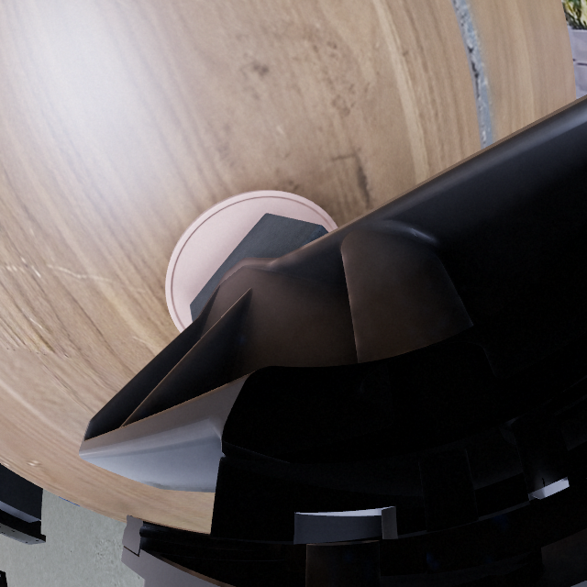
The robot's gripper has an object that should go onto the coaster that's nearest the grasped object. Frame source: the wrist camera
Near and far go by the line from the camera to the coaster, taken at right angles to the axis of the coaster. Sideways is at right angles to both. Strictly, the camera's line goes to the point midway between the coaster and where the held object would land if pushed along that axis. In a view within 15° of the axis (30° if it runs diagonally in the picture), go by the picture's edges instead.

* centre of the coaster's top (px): (263, 286)
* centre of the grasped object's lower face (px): (267, 292)
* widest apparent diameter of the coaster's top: 178 px
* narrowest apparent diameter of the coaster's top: 152 px
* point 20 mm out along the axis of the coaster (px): (276, 307)
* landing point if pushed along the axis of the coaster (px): (263, 285)

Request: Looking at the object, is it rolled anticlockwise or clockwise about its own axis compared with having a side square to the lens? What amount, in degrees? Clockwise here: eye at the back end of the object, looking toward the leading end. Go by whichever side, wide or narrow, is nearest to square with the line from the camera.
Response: anticlockwise, 7°

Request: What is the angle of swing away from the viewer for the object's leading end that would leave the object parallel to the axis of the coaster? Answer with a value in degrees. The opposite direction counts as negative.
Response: -9

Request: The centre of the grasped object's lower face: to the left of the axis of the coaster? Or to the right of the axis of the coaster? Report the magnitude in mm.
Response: right, 0.4 mm

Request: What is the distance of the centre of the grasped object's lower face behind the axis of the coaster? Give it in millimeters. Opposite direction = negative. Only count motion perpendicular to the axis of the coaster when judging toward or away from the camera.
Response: -0.8

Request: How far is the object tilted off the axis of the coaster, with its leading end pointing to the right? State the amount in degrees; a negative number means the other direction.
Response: -5

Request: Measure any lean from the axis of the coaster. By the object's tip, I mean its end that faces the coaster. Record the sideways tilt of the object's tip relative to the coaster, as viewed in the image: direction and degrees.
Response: Left, 5°
